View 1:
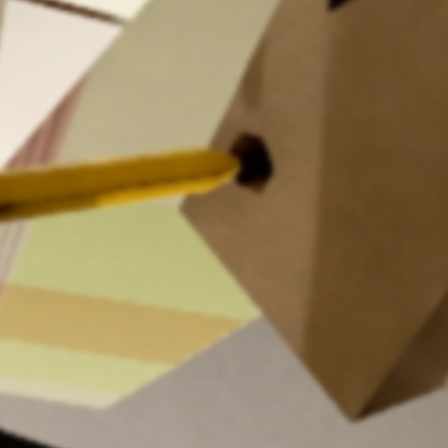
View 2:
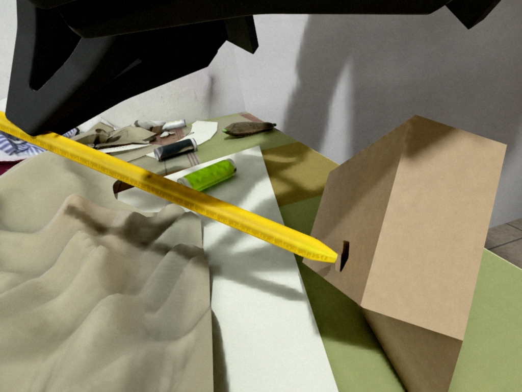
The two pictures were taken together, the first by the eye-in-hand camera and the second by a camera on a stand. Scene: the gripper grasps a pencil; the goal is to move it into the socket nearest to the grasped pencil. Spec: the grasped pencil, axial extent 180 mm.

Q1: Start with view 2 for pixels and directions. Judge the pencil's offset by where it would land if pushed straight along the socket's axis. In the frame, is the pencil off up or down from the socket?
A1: down

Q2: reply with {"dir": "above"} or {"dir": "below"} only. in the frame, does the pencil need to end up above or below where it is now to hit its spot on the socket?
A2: {"dir": "above"}

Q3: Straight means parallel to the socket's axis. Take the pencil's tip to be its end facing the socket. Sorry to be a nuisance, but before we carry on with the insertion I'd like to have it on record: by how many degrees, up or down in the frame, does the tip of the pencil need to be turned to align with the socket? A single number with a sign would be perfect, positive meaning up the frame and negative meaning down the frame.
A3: +4°

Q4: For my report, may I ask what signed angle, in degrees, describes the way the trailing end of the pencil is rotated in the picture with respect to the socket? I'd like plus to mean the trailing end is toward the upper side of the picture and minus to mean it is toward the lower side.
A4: +4°

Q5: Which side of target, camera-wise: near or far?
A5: Near.

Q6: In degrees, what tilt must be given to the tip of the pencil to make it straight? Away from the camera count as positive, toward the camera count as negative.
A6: +8°
